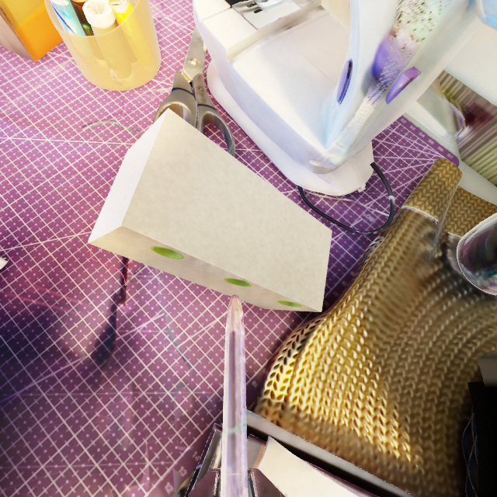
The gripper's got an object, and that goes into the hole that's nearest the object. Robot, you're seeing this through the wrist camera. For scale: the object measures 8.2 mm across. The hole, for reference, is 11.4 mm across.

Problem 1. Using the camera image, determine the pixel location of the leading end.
(235, 294)

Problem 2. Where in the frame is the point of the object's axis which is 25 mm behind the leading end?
(235, 347)

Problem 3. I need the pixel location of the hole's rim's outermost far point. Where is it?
(237, 285)

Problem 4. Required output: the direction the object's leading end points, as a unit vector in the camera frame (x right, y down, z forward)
[-0.03, -0.76, 0.65]

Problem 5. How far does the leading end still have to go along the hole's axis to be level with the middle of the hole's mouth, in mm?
5.9 mm

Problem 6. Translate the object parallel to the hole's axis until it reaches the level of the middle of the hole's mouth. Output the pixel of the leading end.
(238, 282)

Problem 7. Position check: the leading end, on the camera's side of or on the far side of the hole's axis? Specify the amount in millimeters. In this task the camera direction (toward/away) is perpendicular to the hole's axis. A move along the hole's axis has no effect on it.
0.0 mm

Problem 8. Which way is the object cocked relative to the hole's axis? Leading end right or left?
left

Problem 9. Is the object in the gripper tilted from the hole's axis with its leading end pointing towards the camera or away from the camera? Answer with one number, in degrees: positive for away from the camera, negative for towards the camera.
+22
